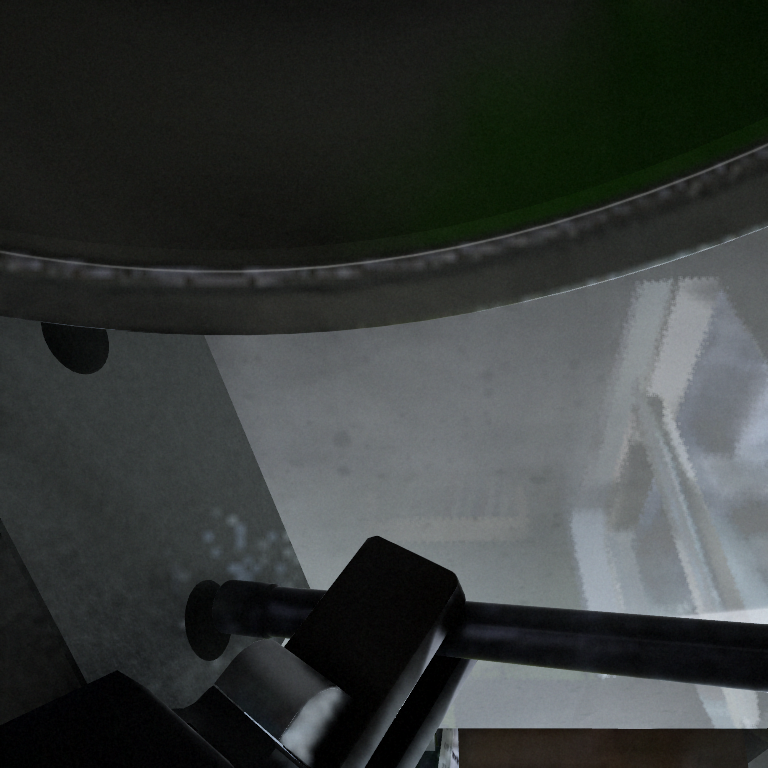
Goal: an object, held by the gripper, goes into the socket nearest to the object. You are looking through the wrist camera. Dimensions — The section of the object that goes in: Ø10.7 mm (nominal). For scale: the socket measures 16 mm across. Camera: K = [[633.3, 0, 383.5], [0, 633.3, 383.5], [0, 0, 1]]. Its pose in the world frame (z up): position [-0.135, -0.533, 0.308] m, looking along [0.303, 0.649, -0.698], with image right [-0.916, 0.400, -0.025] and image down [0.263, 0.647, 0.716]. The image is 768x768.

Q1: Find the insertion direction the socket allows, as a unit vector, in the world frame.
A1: [1.00, 0.00, 0.00]

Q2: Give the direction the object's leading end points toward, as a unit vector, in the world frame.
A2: [0.97, -0.10, -0.20]

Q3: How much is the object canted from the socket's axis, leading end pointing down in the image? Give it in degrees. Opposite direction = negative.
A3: -13

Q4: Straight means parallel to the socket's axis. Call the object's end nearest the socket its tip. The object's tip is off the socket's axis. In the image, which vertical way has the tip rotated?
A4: Up

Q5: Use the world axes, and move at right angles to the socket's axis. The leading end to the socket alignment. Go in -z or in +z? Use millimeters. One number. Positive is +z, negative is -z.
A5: +2.9

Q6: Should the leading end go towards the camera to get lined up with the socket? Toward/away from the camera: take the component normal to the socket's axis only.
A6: yes

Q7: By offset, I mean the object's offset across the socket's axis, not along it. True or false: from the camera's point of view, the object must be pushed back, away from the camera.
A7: False

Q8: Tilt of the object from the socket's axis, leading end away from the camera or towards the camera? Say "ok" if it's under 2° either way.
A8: ok
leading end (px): (226, 605)
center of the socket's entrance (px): (209, 619)
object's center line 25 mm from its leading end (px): (332, 616)
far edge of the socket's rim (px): (231, 615)
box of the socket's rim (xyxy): [184, 579, 232, 661]
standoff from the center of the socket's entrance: 2.9 mm
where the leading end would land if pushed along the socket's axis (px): (215, 608)
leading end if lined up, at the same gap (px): (221, 617)
